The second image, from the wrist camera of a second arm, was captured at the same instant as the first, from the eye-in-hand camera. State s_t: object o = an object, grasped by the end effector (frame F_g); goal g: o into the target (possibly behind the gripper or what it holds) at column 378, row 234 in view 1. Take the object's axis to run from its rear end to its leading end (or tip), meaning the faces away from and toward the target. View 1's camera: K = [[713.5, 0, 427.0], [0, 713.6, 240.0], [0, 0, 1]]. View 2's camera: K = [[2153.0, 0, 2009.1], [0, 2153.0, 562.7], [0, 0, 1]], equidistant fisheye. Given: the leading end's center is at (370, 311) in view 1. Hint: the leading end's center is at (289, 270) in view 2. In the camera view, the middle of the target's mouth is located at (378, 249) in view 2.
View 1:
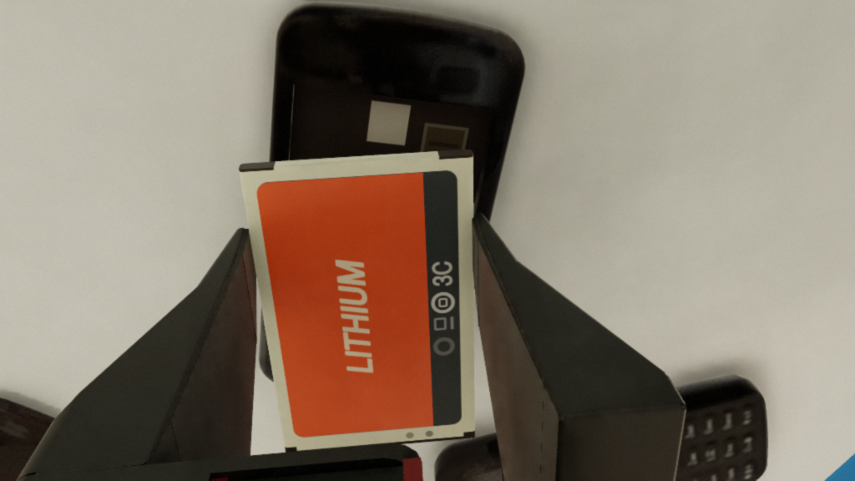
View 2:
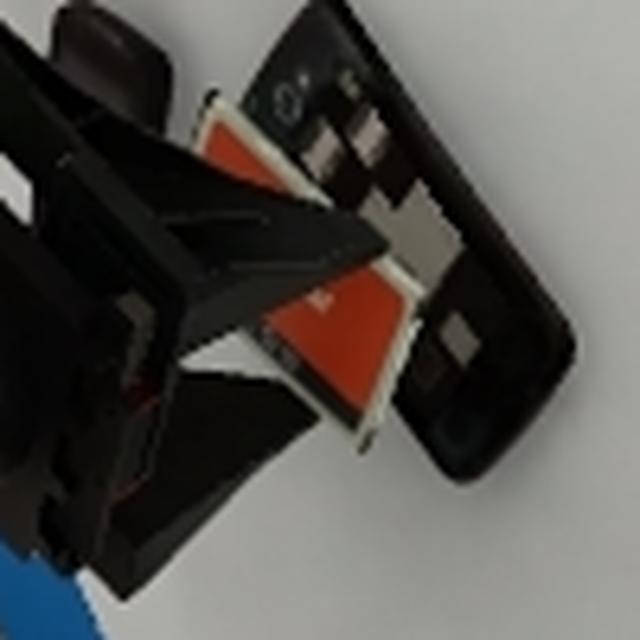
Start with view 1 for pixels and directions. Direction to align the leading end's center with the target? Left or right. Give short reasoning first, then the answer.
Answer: Leading end at (370, 311), target at (378, 234)
Gap along the axis ≈ 34.4 mm
Pushed straight in, it lands at (369, 243)
Its miss has a component of 9.5 px left
Scale that way ≈ 3.27 px/mm
Offset = 9.5 / 3.27 = 2.9 mm
Answer: right
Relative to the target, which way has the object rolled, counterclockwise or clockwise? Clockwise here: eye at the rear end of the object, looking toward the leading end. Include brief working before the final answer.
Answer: Across its leading end, its midline runs from (265, 319) to (472, 303)
Matched to the target, that would run from (265, 302) to (471, 319)
So it's rolled about 11° counterclockwise
Answer: counterclockwise
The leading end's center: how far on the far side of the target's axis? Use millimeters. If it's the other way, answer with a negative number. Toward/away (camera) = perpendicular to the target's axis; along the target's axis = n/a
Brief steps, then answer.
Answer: View 1: leading end at (370, 311), target at (378, 234)
View 2: leading end at (289, 270), target at (378, 249)
Let g be the gap along the axis, d the offset away from view 1's camera, and s the offset to the right in view 1
s ≈ -2.9 mm
In view 1 it looks 20.3 mm out along the axis: 0.51 g + 0.86 d + 0.01 s = 20.3
In view 2 it looks 25.0 mm out along the axis: 0.74 g + 0.36 d + 0.57 s = 25.0
Solving: g = 34.5 mm, d = 3.2 mm
Answer: +3.2
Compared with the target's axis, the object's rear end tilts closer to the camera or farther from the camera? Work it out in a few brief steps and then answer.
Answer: Leading end at (370, 311)
10 mm back along its center line: (370, 332)
If it were straight, that would be at (370, 334)
The difference has a component of 2.5 px closer to the camera
At about 3.11 px/mm, that's 2.5 / 3.11 = 0.8 mm
Its rear end leans asin(0.8 / 10) = 5° that way, so its leading end points farther from the camera
Answer: closer
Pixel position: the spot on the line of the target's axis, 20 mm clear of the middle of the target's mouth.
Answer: (379, 270)
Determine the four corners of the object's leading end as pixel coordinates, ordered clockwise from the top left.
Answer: (240, 163), (471, 149), (473, 428), (286, 445)
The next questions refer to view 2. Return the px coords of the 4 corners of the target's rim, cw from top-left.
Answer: (340, 58), (514, 310), (423, 436), (256, 194)
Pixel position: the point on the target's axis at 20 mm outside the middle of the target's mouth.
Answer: (329, 270)
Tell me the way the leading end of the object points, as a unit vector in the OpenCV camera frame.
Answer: [0.00, -0.44, 0.90]
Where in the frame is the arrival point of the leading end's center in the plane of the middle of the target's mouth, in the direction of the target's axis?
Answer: (375, 234)
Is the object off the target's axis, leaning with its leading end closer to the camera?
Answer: no
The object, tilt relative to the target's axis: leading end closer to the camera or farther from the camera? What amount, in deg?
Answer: 2° farther
